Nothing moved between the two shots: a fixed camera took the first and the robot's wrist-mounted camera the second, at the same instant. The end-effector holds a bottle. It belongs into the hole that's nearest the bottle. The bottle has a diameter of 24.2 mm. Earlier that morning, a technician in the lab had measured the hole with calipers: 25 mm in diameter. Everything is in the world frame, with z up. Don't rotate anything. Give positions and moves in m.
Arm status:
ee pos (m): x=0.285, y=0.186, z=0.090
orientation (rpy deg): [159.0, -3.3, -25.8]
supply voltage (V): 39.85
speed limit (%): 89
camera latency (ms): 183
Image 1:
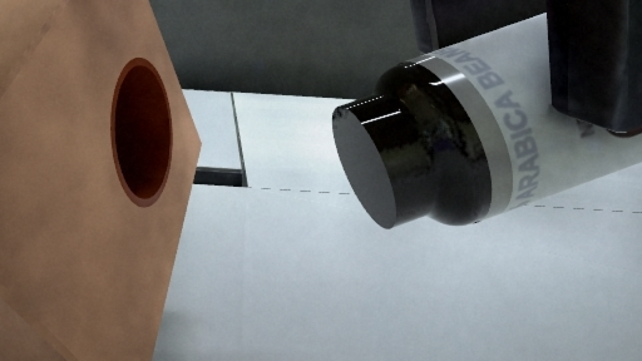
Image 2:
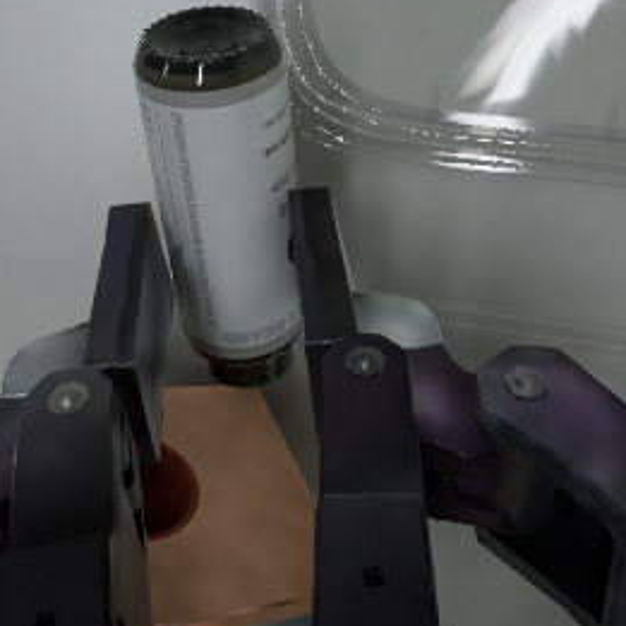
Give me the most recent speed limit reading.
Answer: 89%
